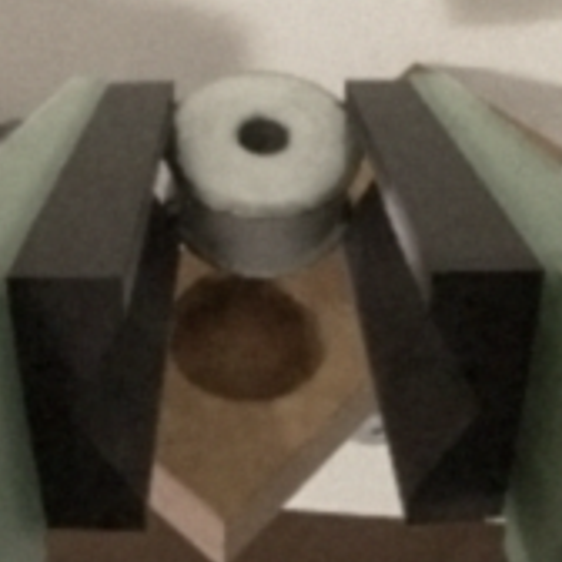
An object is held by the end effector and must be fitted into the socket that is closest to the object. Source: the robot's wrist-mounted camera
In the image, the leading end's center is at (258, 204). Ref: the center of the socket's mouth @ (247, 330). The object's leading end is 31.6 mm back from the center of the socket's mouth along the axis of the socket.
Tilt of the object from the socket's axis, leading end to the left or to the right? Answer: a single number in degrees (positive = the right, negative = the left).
-0.1
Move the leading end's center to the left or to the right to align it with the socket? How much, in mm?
left, 0.4 mm
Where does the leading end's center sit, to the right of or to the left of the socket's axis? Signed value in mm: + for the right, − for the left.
0.4
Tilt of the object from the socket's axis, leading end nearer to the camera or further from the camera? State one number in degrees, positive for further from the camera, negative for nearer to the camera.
1.4
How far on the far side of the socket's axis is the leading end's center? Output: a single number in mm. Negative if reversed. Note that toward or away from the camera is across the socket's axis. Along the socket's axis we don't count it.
-2.9
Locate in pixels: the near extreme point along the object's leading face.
(253, 281)
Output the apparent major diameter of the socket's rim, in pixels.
163 px
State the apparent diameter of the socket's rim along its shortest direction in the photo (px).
136 px
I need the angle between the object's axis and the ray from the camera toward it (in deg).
39.9 degrees
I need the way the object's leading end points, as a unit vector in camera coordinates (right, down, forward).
[-0.03, 0.61, 0.79]
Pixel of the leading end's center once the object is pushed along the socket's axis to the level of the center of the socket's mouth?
(249, 347)
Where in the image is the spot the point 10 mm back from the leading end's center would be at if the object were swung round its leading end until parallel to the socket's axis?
(262, 143)
